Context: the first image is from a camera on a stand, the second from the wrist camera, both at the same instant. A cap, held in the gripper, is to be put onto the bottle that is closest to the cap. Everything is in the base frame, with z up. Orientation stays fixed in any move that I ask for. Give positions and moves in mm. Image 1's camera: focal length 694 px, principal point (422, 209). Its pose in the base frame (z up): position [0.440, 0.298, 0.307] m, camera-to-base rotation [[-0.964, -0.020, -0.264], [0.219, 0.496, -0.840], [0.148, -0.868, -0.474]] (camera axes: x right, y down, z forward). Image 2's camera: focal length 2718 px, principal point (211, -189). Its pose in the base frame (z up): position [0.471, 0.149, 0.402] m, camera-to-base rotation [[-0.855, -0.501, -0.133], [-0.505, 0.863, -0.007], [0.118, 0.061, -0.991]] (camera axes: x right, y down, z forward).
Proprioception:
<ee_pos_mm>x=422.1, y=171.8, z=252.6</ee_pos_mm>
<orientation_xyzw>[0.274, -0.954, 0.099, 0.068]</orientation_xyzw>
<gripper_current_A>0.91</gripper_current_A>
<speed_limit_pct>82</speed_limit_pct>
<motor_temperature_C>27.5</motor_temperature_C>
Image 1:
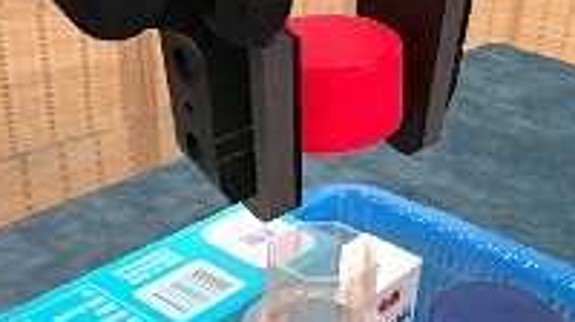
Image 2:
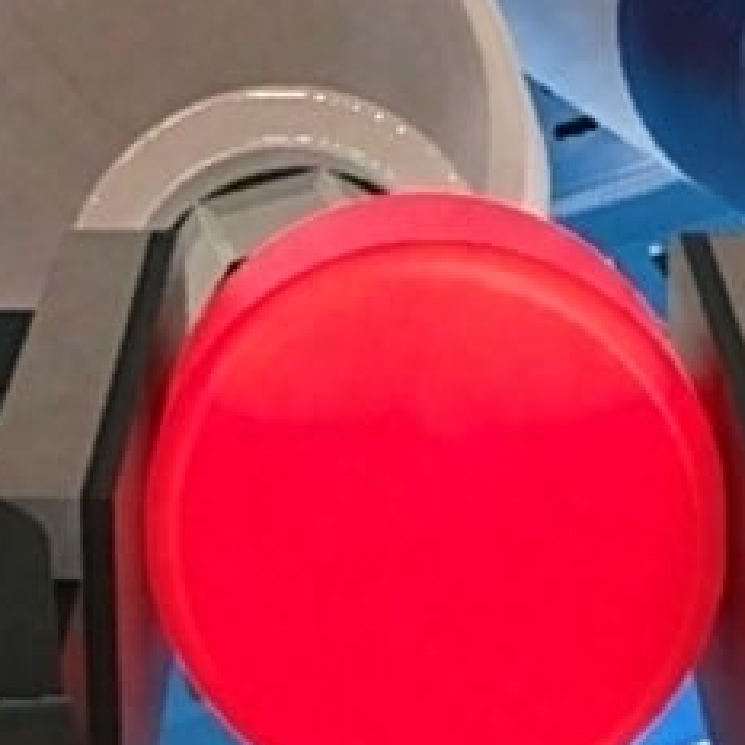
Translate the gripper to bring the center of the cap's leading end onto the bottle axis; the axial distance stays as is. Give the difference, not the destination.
x=-1.1, y=4.0, z=0.0

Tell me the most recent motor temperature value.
27.5 C
